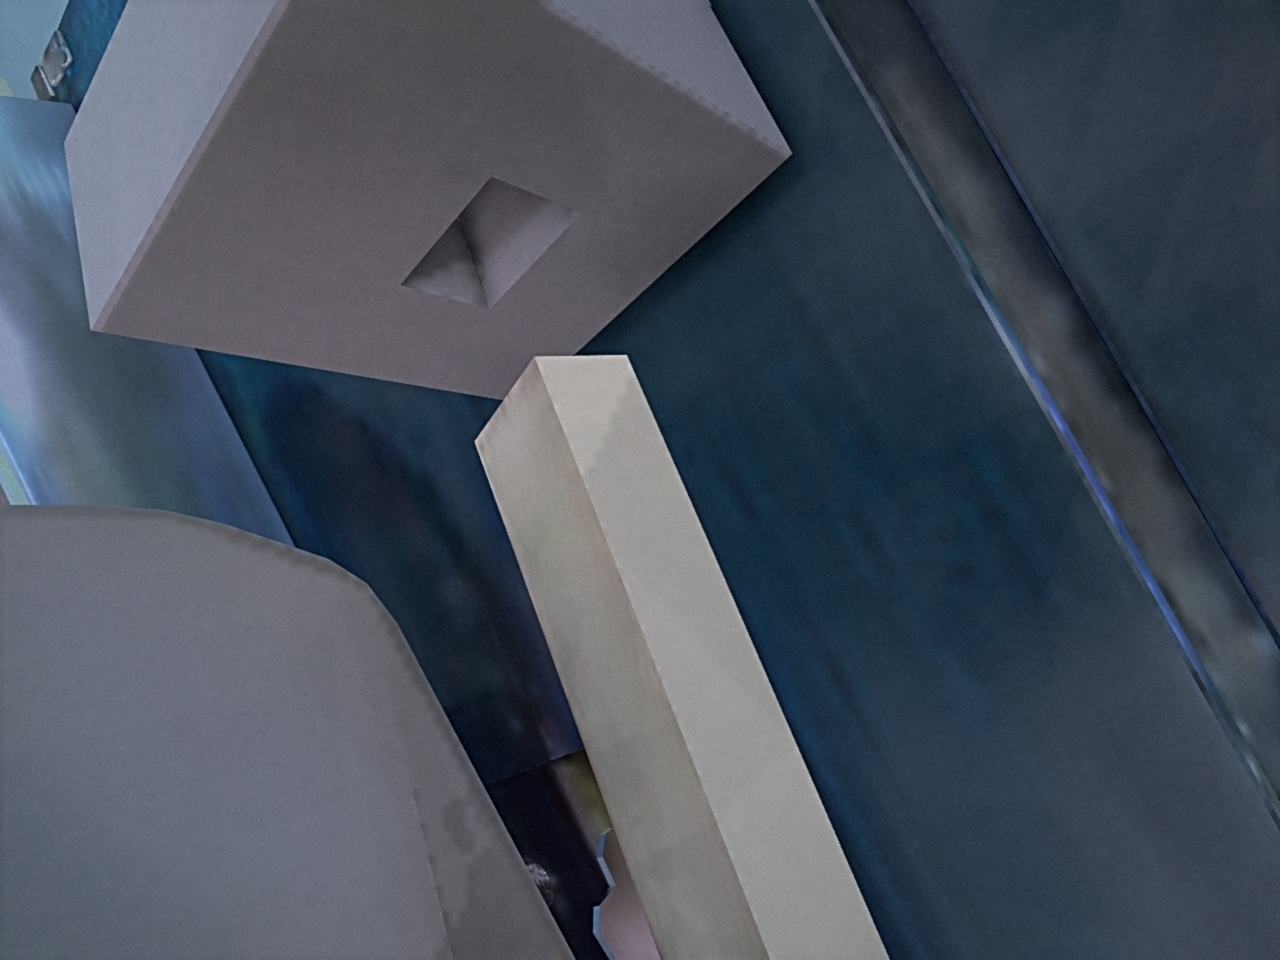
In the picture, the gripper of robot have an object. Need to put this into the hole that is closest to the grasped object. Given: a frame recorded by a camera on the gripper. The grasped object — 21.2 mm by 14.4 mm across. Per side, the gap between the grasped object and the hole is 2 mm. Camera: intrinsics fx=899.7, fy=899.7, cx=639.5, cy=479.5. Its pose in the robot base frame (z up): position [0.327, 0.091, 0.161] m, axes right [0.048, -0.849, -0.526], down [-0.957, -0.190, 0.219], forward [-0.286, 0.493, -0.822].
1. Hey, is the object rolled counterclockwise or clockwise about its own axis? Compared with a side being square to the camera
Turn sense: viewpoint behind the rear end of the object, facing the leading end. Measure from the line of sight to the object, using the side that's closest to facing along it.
Clockwise
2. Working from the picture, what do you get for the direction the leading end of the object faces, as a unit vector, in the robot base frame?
[0.71, 0.65, -0.29]
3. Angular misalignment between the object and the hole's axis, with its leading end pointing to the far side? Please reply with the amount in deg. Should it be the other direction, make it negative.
-1
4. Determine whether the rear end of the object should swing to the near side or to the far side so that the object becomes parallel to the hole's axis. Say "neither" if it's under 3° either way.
neither
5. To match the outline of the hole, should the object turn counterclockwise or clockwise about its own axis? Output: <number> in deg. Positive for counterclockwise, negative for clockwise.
-15
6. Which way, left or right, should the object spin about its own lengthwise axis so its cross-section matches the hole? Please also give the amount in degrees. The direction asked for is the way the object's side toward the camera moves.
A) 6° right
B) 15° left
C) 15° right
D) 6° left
C
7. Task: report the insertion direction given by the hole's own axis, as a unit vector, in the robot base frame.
[0.70, 0.64, -0.32]
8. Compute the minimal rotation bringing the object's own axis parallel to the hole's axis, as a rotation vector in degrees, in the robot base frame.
[-1, 1, 0]
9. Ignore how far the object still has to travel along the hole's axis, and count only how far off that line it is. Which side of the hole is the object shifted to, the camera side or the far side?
The camera side, 7.0 mm.
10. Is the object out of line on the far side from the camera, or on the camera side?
On the camera side, 7.0 mm.
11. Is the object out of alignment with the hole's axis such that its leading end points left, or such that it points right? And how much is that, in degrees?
1° left
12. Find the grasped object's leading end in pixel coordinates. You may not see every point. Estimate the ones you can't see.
(548, 397)
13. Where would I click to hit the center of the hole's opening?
(490, 249)
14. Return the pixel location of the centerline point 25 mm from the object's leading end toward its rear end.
(611, 558)
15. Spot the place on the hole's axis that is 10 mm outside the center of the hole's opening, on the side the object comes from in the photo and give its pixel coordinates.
(508, 298)
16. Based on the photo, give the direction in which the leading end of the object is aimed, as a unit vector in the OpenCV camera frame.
[-0.36, -0.86, 0.35]
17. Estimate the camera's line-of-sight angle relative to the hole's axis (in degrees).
51
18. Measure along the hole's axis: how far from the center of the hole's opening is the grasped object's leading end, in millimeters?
32.7 mm
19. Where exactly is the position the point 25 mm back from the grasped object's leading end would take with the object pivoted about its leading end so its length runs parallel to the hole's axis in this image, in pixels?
(607, 558)
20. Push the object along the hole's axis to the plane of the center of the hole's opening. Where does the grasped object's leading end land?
(482, 219)
